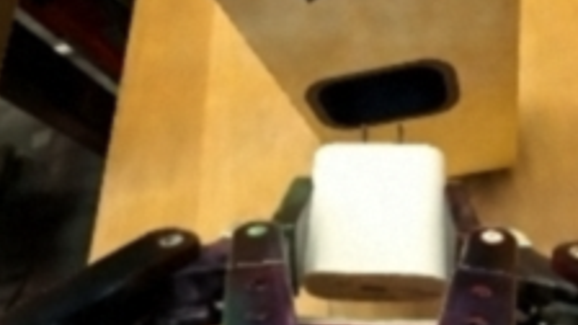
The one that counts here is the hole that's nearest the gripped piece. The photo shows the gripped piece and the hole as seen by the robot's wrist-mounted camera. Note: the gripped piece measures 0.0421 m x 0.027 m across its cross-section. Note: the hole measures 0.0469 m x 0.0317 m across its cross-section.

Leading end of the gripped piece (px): (382, 126)
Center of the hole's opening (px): (383, 98)
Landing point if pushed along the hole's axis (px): (379, 89)
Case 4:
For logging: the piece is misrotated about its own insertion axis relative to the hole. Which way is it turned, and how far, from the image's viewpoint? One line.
clockwise 10 degrees
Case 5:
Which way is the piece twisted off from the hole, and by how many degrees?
Clockwise, 10°
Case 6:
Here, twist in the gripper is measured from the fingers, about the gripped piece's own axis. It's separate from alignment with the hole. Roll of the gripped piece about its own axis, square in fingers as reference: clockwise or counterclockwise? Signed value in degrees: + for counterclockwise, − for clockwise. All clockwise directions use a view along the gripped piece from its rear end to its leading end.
3
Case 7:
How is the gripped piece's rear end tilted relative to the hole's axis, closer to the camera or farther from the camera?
Closer
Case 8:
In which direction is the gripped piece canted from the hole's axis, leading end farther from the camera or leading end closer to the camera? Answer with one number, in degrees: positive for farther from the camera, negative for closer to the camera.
6
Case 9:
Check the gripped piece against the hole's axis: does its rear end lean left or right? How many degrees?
Left, 7 deg
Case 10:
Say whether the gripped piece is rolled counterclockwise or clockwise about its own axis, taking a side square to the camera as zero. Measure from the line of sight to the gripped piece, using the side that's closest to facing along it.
Counterclockwise
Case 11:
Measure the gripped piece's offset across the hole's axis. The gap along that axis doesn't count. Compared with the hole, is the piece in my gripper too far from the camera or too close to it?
It's too close to the camera.
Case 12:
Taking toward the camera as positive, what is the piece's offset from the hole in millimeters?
6.4 mm
